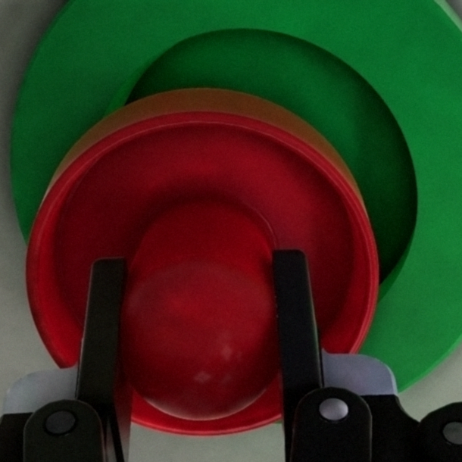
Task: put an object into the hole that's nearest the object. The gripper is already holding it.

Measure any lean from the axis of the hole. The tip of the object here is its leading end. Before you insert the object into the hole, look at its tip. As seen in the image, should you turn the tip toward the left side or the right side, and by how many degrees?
The right side, 15 degrees

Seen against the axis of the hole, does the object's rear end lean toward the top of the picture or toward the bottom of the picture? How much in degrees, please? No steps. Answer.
1° down

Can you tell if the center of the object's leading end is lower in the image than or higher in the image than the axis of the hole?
lower

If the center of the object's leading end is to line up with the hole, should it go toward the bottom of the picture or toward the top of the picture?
up
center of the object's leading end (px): [205, 251]
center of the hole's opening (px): [247, 201]
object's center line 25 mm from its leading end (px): [202, 296]
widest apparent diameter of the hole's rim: 336 px
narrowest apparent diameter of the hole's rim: 311 px
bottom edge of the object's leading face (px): [208, 393]
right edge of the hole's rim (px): [417, 212]
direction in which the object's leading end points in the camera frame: [-0.03, -0.41, 0.91]
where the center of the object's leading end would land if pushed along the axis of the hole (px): [215, 237]
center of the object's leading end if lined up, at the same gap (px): [238, 213]
